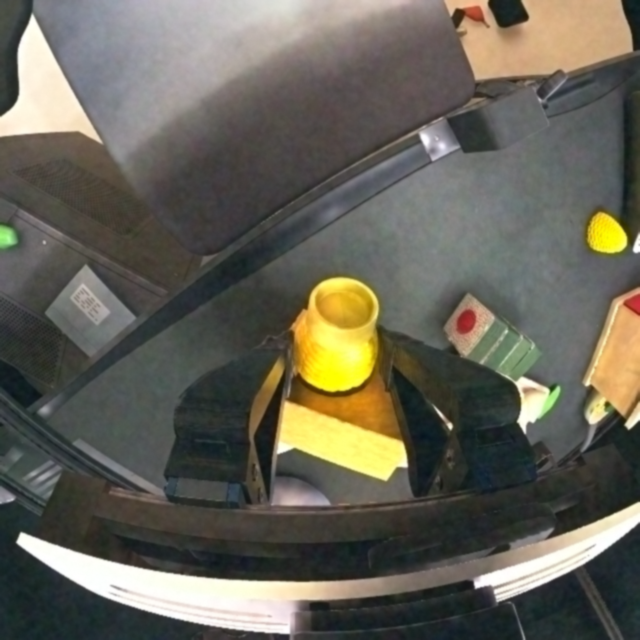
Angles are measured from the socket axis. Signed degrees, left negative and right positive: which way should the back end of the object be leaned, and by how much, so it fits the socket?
-1.8°
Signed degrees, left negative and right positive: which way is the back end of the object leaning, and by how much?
+1.8°
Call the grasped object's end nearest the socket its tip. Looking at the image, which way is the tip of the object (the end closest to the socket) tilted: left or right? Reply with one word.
left
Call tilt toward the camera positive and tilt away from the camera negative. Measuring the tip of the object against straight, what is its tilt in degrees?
-11.0°
